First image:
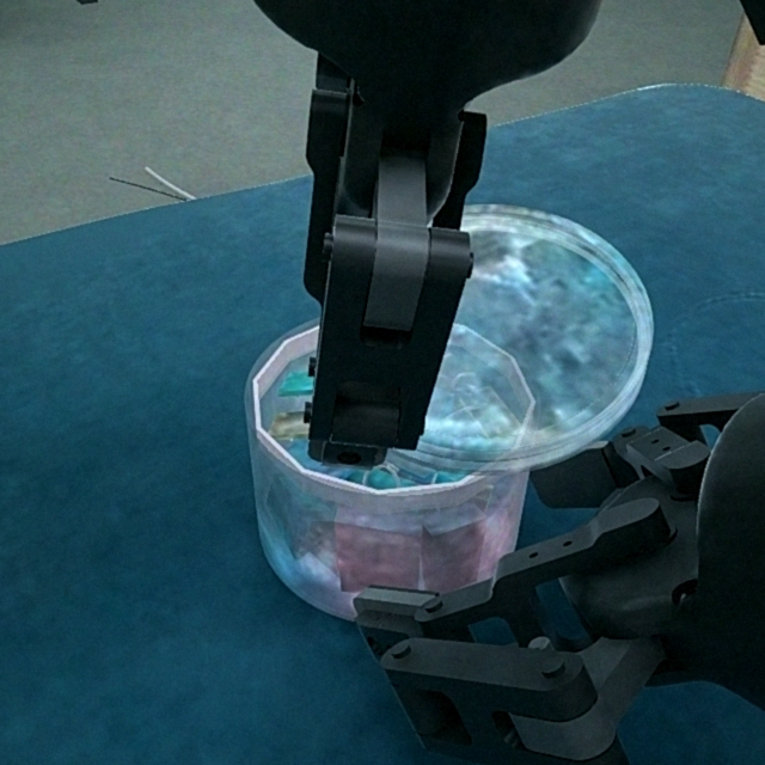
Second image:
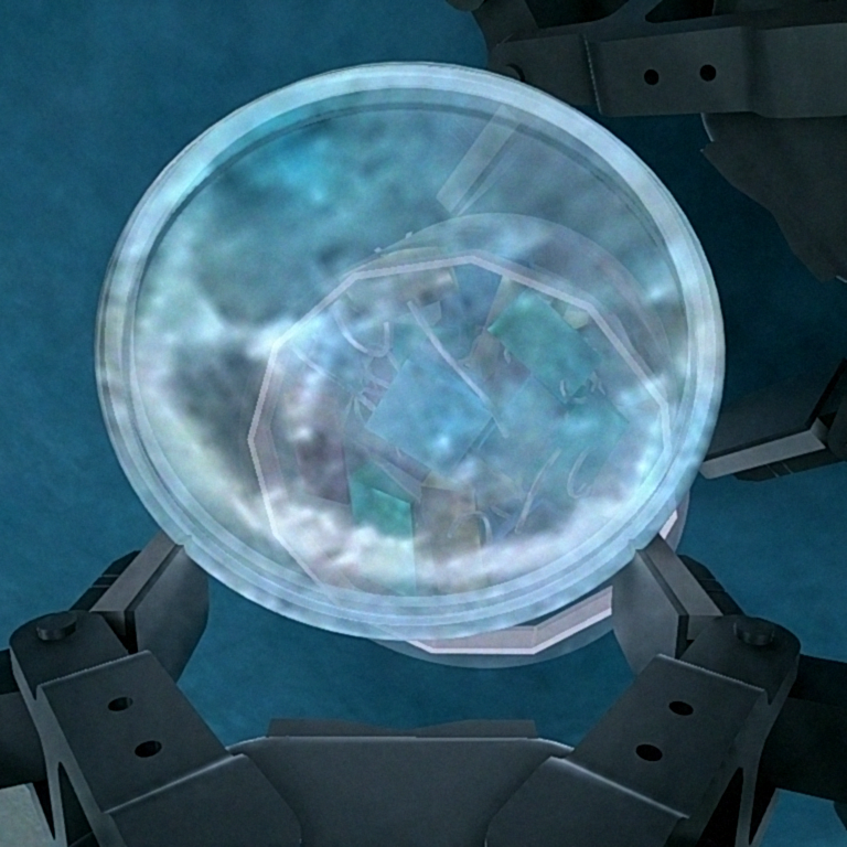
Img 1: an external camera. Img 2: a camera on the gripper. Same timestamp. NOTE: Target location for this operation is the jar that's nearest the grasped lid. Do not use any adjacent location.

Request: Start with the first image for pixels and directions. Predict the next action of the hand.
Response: Tilt the grasped lid's back end 5 degrees to the right and 14 degrees away from the viewer, pivoting on its leading end. Move the grasped lid 28 mm to the left and 5 mm toward the viewer. Then slide it straight on.
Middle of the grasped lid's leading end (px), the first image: (482, 338)
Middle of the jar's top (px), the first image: (392, 391)
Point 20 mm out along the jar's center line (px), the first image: (394, 342)
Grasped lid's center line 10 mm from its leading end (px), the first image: (482, 318)
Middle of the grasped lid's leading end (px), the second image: (410, 378)
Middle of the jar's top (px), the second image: (450, 476)
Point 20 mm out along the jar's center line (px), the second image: (427, 520)
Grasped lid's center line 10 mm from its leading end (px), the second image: (409, 403)
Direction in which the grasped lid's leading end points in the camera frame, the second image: [0.01, -0.47, 0.88]
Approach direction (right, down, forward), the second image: [0.25, -0.36, 0.90]
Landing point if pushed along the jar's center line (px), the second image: (436, 348)
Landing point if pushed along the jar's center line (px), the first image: (476, 387)
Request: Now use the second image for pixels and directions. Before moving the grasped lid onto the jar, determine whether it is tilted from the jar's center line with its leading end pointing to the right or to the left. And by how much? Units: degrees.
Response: 14 degrees left
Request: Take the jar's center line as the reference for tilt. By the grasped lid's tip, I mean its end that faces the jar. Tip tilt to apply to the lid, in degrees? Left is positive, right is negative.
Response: -14°
